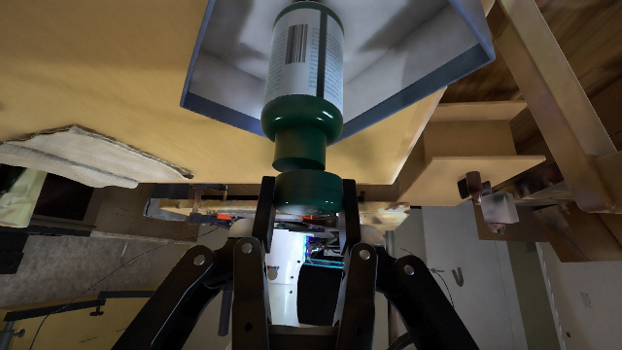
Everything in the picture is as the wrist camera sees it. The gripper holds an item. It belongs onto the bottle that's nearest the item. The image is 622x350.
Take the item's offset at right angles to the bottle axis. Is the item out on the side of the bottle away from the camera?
Yes
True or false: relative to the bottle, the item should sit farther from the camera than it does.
False
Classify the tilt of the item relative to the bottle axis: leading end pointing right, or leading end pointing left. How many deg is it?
left, 1 degree
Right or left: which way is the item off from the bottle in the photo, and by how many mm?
Right, 7 mm
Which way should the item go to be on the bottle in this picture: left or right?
left
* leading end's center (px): x=309, y=180
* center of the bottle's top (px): x=298, y=167
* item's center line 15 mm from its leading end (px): x=308, y=205
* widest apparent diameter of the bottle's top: 54 px
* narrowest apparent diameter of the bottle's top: 19 px
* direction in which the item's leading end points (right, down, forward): [0.03, -0.95, 0.31]
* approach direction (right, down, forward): [0.05, -0.94, 0.32]
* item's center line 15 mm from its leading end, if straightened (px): x=307, y=205
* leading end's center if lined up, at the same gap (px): x=298, y=178
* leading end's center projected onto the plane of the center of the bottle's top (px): x=309, y=169
